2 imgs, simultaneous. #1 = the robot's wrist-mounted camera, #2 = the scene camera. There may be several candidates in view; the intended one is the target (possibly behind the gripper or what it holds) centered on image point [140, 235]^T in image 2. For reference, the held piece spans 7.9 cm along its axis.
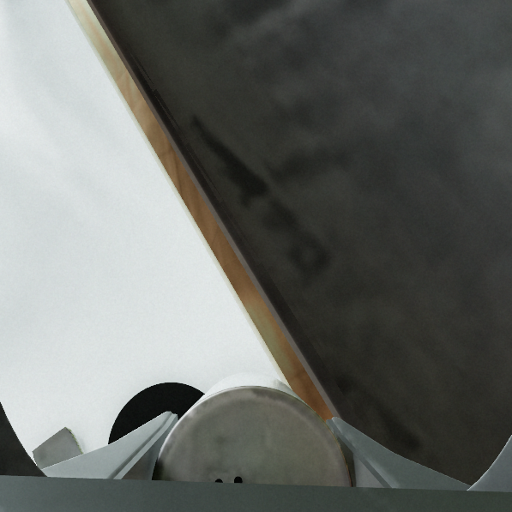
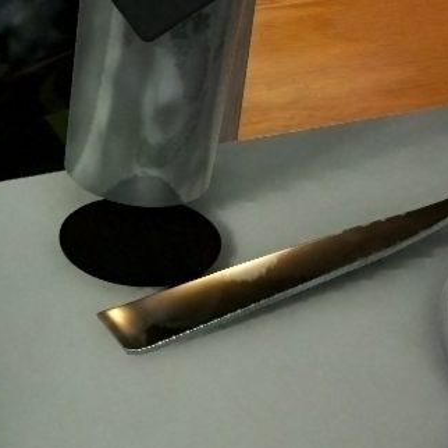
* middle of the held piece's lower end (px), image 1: (250, 438)
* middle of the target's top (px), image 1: (168, 449)
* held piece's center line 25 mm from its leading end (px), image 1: (251, 451)
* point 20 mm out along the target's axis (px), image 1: (158, 454)
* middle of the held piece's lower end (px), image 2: (137, 170)
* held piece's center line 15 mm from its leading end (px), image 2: (146, 106)
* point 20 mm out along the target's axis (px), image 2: (146, 146)
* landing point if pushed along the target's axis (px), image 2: (136, 182)
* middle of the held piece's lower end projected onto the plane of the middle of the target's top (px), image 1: (251, 438)
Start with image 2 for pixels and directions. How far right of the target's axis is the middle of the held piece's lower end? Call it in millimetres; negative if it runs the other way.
-2
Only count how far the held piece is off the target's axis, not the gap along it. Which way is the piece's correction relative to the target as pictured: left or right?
Right
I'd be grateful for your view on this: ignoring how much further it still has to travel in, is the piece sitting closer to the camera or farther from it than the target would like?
farther
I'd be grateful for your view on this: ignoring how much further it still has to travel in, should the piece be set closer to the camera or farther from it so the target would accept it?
closer
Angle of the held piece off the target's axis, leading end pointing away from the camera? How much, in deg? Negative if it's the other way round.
-1
